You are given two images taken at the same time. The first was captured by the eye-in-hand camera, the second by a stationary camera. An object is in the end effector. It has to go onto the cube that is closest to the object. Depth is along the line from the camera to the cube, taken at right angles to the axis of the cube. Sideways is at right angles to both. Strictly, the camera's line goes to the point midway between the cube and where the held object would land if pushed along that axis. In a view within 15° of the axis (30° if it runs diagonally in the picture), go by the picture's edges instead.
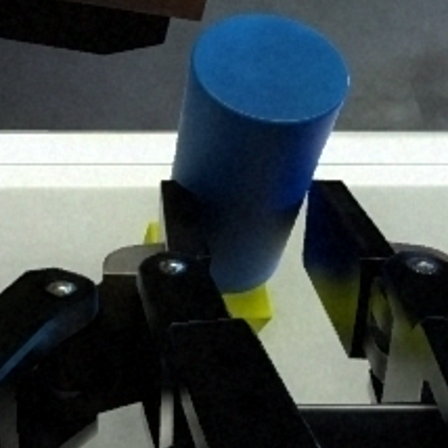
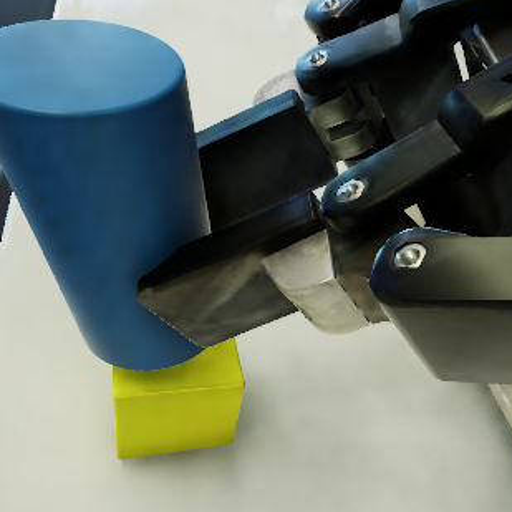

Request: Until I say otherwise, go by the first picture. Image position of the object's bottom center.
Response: [221, 241]

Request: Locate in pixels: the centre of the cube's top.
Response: [209, 268]

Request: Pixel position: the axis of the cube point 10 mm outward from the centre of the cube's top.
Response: [218, 253]

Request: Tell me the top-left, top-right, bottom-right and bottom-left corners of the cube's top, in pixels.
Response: [147, 220], [252, 213], [275, 318], [163, 328]

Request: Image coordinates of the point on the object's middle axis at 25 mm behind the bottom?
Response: [239, 180]

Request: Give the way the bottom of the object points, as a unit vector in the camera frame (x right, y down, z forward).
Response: [-0.07, 0.65, 0.76]

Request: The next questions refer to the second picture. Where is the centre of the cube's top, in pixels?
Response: [176, 343]

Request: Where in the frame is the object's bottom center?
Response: [155, 320]

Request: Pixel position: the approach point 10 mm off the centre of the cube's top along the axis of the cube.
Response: [178, 315]

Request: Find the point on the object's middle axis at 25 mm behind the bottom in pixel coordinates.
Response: [131, 238]

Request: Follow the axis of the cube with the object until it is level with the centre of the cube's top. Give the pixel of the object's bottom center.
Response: [155, 337]

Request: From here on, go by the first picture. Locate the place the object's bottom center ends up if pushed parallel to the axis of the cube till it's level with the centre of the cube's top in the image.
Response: [216, 251]

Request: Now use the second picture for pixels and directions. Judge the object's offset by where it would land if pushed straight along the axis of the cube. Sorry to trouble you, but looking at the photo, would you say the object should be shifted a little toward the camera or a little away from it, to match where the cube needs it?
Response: toward

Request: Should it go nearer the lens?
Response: Yes

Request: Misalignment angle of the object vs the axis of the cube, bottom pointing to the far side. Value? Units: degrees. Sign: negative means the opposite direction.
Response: +1.7

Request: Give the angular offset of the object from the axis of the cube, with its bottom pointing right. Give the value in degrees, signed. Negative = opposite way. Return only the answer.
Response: +10.0

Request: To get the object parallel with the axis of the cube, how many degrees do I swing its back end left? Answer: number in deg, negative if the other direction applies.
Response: -10.0

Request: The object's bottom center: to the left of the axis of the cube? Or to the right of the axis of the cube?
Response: Left
